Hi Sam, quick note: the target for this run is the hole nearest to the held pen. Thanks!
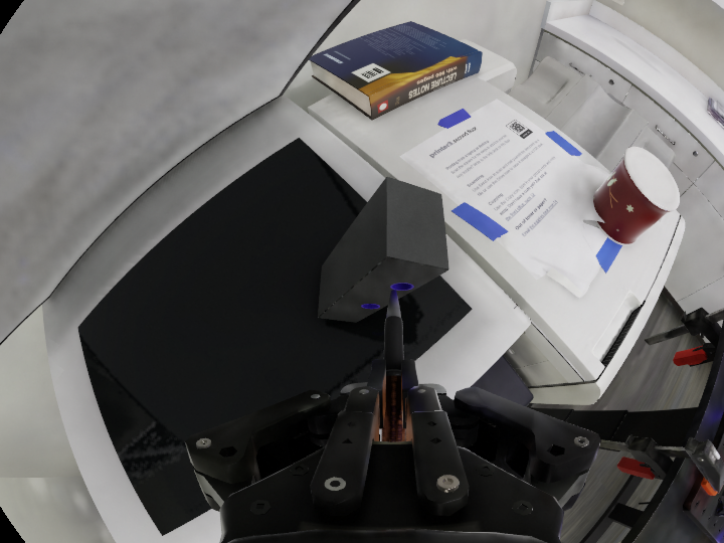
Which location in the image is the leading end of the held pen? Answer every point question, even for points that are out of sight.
(393, 291)
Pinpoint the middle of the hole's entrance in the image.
(402, 286)
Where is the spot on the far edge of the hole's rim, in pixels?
(402, 289)
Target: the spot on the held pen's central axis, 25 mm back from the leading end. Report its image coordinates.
(393, 328)
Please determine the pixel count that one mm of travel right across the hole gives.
1.6
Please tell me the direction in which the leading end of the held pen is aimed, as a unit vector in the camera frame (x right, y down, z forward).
[0.02, -0.83, 0.56]
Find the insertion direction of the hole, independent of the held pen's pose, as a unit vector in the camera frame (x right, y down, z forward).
[0.01, -0.93, 0.38]
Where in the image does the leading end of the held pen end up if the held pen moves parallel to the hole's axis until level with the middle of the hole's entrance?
(393, 287)
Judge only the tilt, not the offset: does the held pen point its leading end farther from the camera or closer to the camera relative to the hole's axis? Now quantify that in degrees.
11° farther
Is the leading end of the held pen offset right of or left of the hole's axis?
Left
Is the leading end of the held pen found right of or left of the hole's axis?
Left
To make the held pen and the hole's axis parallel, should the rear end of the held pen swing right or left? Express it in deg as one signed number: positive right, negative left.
0
